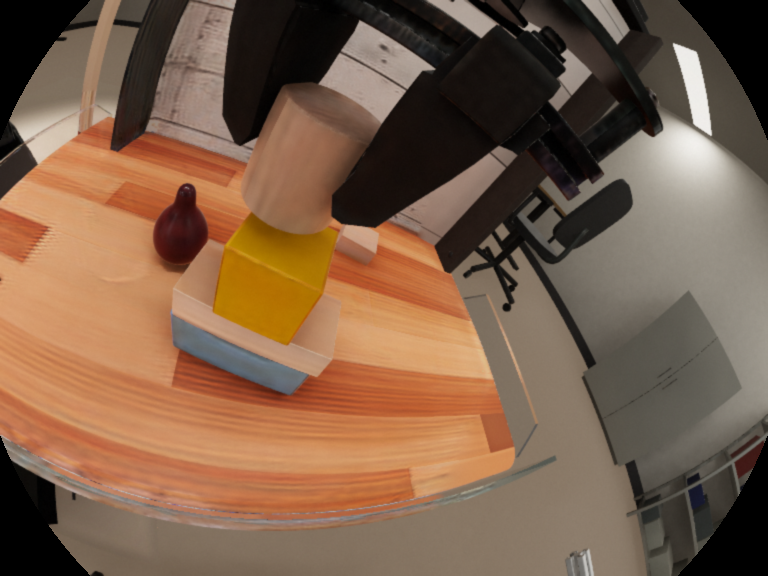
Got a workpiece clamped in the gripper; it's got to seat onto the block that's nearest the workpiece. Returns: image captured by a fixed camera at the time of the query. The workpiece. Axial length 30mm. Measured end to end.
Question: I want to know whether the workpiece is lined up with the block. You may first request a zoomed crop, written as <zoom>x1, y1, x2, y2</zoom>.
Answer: <zoom>130, 30, 460, 360</zoom>
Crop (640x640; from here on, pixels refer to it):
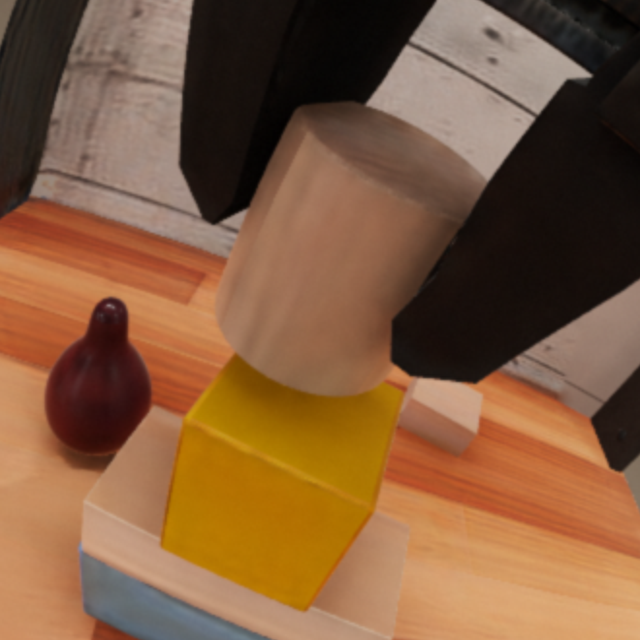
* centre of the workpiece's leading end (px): [307, 324]
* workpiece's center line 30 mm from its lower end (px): [407, 152]
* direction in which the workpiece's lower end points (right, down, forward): [-0.57, 0.52, 0.63]
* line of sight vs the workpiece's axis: 54°
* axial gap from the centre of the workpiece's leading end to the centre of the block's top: 7.0 mm
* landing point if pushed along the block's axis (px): [290, 360]

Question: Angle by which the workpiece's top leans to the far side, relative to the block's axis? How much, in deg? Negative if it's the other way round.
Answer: -6

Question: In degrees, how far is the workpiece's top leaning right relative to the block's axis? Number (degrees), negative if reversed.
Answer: 2

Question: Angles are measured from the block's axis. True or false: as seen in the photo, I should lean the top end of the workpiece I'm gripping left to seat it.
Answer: True

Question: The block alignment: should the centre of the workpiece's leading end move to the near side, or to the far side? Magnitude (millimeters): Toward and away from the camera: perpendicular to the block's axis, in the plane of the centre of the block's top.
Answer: near side, 7.6 mm

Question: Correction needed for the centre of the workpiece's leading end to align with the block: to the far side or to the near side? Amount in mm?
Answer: near side, 7.6 mm
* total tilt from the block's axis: 6°
